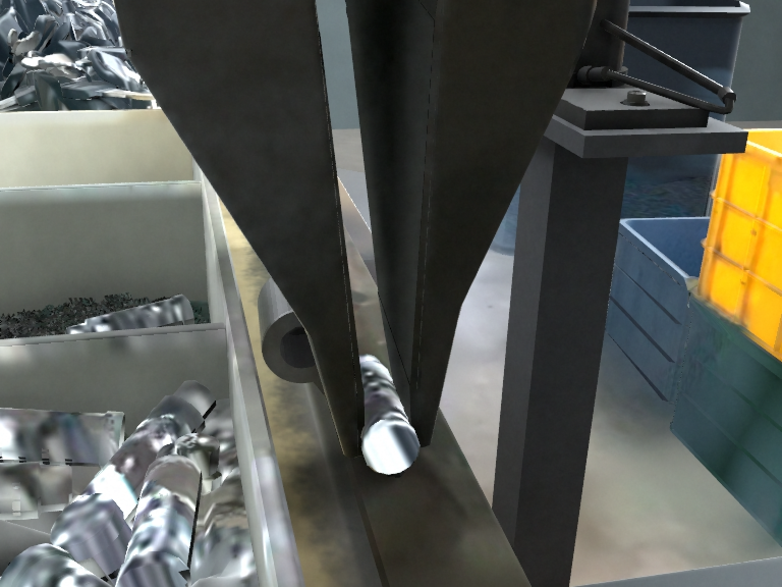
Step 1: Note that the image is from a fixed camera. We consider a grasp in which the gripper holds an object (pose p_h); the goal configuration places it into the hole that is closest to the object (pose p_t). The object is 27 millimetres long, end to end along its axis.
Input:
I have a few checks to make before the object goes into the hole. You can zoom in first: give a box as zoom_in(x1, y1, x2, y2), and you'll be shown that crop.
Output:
zoom_in(230, 310, 490, 570)
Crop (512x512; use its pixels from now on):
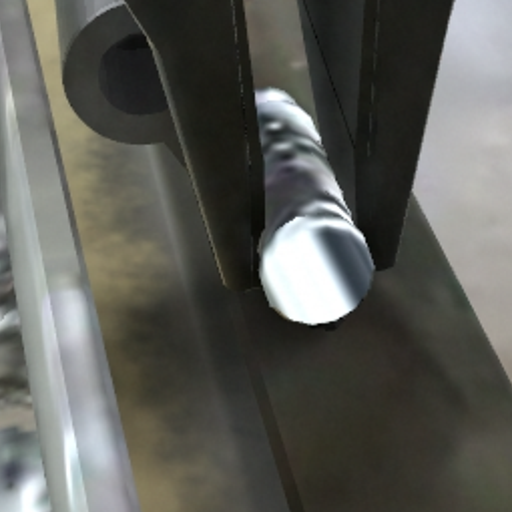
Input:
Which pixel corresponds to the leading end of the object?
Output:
x=264, y=116
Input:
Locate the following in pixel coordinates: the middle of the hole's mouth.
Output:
x=145, y=73
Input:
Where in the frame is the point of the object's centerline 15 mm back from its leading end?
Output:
x=292, y=199
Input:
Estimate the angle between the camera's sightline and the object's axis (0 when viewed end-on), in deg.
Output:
29
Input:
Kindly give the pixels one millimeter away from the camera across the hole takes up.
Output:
9.7
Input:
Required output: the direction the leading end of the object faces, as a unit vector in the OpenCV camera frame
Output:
[-0.19, -0.38, 0.90]
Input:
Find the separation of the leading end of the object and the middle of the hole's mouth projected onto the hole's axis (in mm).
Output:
5
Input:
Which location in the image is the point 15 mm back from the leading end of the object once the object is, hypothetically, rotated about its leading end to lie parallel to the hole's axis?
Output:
x=291, y=201
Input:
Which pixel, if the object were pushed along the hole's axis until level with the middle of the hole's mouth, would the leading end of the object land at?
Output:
x=256, y=93
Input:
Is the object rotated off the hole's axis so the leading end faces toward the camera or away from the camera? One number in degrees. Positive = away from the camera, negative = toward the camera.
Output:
0
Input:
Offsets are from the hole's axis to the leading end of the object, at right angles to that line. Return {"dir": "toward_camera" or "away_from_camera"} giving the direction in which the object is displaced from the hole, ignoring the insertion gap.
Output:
{"dir": "away_from_camera"}
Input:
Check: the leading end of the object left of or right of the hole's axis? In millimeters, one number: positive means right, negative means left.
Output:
10
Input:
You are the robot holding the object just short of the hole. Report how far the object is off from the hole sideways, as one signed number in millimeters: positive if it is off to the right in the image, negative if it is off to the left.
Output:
+10 mm
